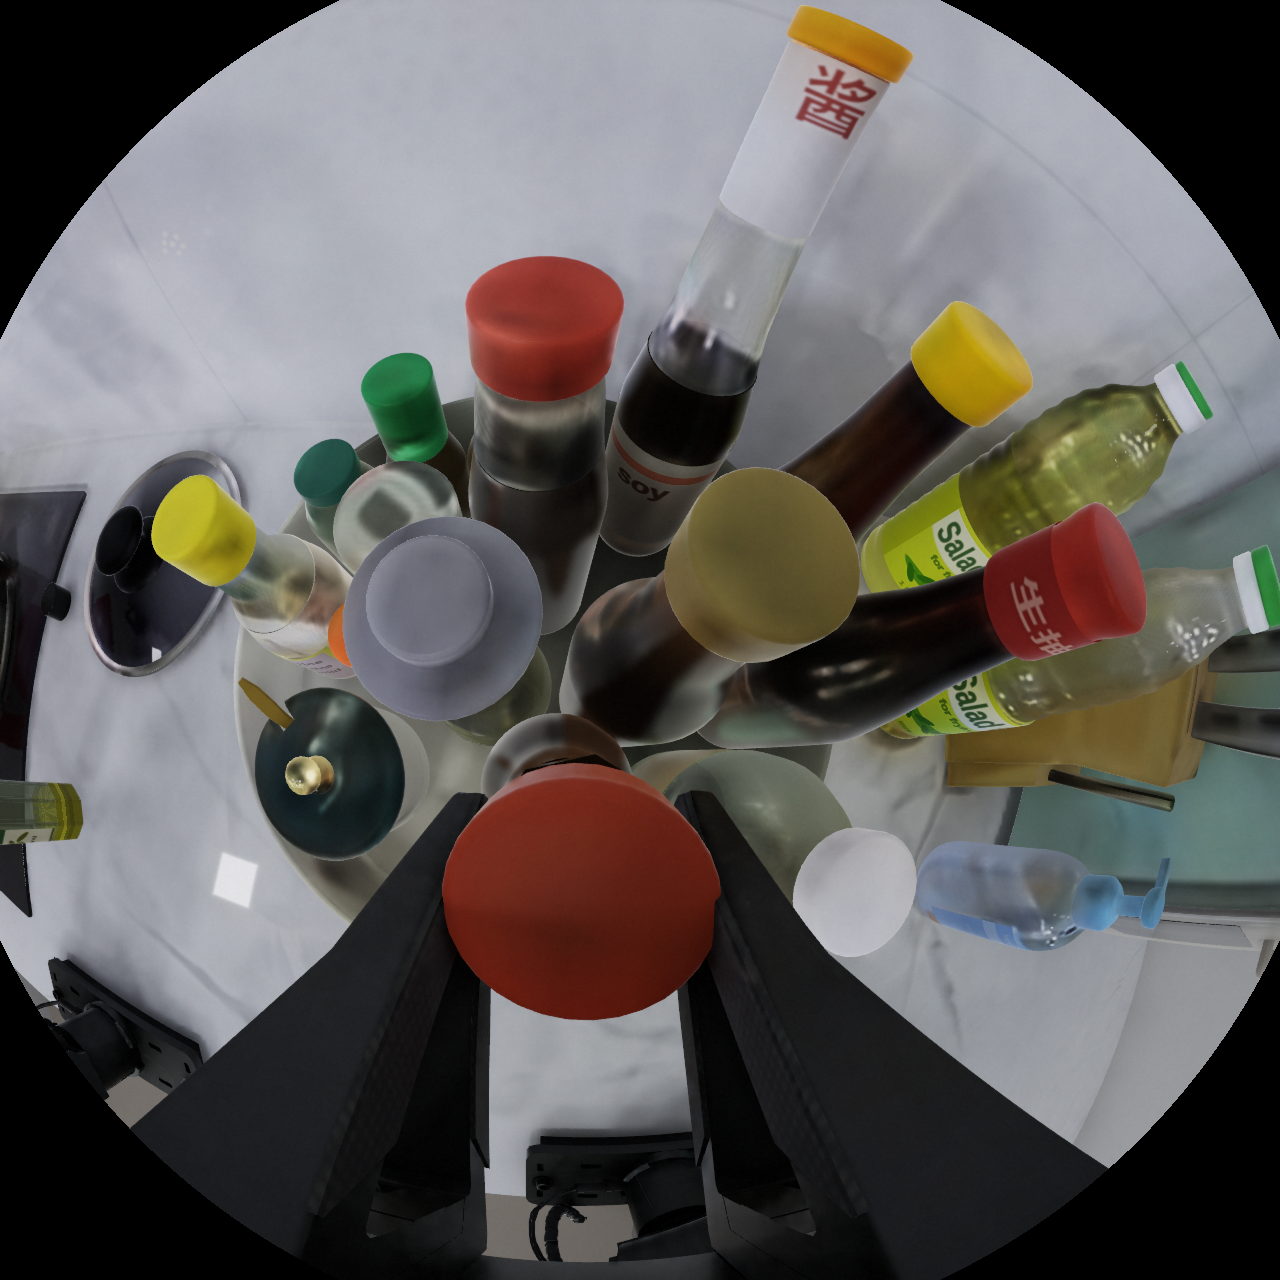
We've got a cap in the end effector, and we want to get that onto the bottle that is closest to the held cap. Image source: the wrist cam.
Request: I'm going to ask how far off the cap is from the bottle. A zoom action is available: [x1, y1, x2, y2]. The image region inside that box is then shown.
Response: [430, 680, 780, 1030]
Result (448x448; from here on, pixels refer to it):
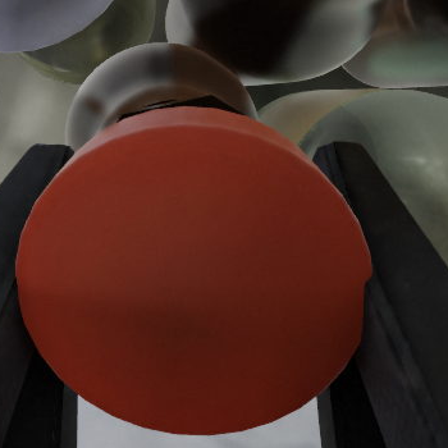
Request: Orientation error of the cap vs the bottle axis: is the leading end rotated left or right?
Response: Right
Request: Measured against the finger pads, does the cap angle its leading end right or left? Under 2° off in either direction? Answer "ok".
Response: ok
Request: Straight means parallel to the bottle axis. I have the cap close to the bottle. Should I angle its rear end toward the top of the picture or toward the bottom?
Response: Top
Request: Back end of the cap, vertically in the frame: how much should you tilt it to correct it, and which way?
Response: 7°, up
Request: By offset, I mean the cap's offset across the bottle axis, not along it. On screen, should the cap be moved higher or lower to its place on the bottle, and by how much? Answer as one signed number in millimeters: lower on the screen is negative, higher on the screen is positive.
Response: +3.2 mm
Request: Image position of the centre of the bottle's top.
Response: [193, 212]
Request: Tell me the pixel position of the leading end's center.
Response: [194, 245]
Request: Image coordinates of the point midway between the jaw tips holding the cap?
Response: [195, 174]
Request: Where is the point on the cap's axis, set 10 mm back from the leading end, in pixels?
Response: [195, 284]
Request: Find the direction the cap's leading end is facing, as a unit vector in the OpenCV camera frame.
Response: [-0.13, 0.11, 0.99]
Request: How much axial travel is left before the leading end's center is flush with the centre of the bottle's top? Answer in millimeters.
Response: Unclear from nearly end-on: probably 0 to 4 mm. A side view would help.
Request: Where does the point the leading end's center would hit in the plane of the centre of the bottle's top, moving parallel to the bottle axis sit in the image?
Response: [192, 240]
